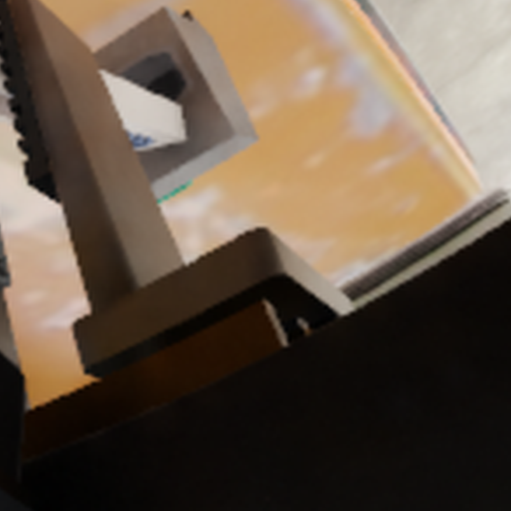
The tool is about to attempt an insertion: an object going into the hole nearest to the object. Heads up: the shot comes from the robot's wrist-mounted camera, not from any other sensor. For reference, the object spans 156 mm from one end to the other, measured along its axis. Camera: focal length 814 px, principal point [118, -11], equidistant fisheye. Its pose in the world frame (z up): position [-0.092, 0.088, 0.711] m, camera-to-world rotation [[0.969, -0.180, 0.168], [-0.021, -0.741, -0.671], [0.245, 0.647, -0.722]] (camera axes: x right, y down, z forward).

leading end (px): [152, 129]
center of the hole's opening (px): [147, 87]
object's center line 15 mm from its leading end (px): [133, 123]
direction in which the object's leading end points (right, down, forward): [0.37, 0.27, 0.89]
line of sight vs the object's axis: 20°
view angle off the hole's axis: 23°

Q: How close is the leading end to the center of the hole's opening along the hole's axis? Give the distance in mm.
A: Can't tell exactly at this size: roughly 0 to 5 mm. A closer look would settle it.
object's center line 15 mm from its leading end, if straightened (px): [131, 126]
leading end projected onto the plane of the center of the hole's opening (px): [153, 130]

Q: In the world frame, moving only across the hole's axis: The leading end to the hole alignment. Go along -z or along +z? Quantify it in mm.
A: -z, 11 mm

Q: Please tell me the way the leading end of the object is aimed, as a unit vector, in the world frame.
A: [0.46, -0.80, -0.38]

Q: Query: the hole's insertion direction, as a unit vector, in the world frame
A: [0.49, -0.77, -0.40]

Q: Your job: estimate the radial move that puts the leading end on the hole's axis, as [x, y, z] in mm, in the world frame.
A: [1.3, 6.4, -10.8]

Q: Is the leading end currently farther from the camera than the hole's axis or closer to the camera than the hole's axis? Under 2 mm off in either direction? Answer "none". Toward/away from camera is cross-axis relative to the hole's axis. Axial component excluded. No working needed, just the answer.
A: closer

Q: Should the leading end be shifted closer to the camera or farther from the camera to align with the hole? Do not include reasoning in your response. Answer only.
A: farther

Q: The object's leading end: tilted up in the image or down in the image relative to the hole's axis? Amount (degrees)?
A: down, 3°
